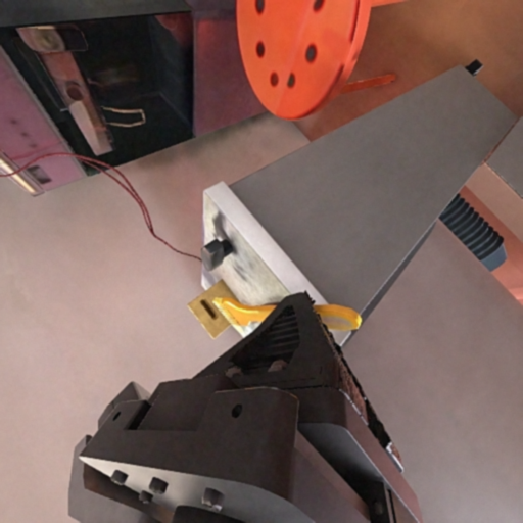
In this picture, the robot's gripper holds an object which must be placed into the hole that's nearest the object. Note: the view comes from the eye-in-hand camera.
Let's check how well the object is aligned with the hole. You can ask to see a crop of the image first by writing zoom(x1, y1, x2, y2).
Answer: zoom(180, 250, 290, 360)
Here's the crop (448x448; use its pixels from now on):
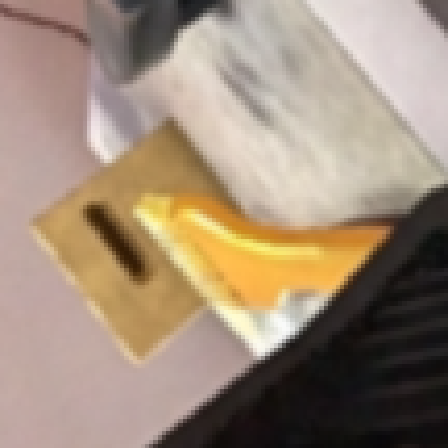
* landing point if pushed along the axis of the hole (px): [118, 248]
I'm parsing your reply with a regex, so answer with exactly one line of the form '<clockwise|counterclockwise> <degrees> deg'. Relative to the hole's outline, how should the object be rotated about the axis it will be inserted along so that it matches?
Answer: clockwise 6 deg
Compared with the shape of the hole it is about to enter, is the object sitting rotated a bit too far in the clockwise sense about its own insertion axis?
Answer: No
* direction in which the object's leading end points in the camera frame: [-0.66, 0.15, 0.74]
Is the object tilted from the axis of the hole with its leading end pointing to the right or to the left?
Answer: left
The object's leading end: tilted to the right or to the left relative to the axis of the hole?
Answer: left
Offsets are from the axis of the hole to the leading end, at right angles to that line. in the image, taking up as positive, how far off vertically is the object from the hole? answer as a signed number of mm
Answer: -2.7 mm
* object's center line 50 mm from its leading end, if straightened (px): [231, 252]
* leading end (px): [181, 250]
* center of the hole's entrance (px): [120, 241]
